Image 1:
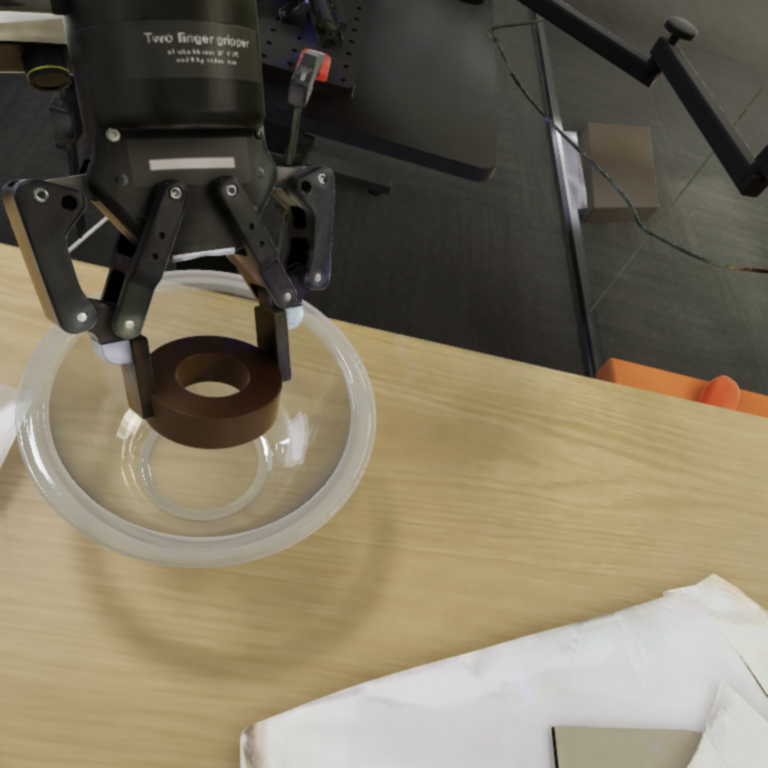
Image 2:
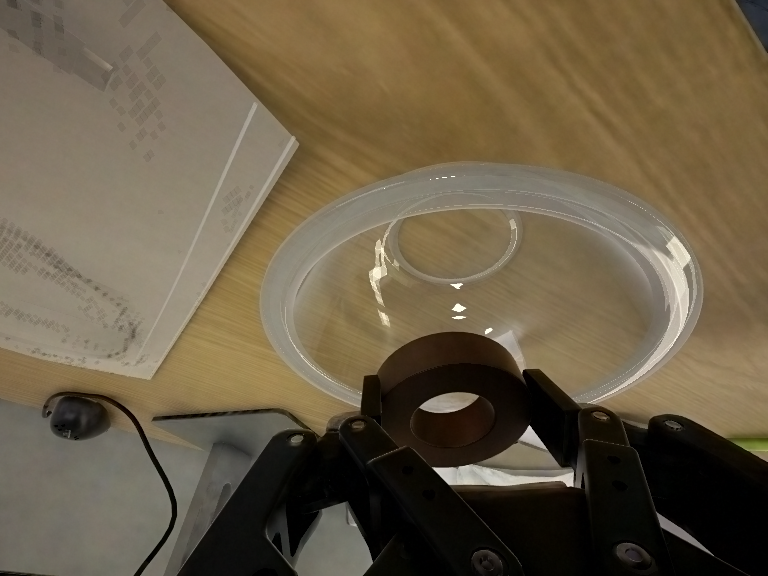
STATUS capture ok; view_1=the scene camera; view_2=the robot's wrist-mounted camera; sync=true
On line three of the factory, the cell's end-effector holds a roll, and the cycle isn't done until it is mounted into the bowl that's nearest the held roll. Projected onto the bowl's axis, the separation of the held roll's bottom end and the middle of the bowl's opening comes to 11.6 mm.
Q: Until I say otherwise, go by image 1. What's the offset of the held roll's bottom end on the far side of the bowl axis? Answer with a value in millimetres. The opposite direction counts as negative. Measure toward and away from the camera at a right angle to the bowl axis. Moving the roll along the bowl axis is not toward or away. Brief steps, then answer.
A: Image 1: leading end at [211, 403], bowl at [210, 394]
Image 2: leading end at [445, 386], bowl at [459, 351]
Let g be the gap along the axis, d the offset away from image 1's camera, and s the offset to the right in image 1
s ≈ 1.0 mm
In image 1 it looks -4.6 mm out along the axis: 0.54 g + 0.84 d = -4.6
In image 2 it looks 15.6 mm out along the axis: 0.85 g - 0.42 d + 0.31 s = 15.6
Solving: g = 11.6 mm, d = -12.9 mm
Answer: -12.9
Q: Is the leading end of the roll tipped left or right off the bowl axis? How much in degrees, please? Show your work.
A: Leading end at [211, 403]
10 mm back along its center line: [212, 388]
If it were straight, that would be at [212, 392]
The difference has a component of 0.5 px left
At about 2.14 px/mm, that's 0.5 / 2.14 = 0.2 mm
Its back end leans asin(0.2 / 10) = 1° that way, so its leading end points right
Answer: Right, 1 degree
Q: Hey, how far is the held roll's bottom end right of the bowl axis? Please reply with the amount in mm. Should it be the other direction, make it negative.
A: 1.0
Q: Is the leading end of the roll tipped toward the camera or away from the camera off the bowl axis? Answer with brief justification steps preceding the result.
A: Leading end at [211, 403]
10 mm back along its center line: [212, 388]
If it were straight, that would be at [212, 392]
The difference has a component of 5.3 px away from the camera
At about 1.73 px/mm, that's 5.3 / 1.73 = 3.1 mm
Its back end leans asin(3.1 / 10) = 18° that way, so its leading end points toward the camera
Answer: Toward
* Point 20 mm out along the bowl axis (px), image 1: [212, 372]
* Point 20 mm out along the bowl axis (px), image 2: [461, 393]
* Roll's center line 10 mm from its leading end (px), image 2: [449, 404]
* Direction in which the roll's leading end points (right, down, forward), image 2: [-0.03, -0.54, 0.84]
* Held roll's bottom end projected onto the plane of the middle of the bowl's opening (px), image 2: [444, 364]
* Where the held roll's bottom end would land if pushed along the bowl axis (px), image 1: [210, 416]
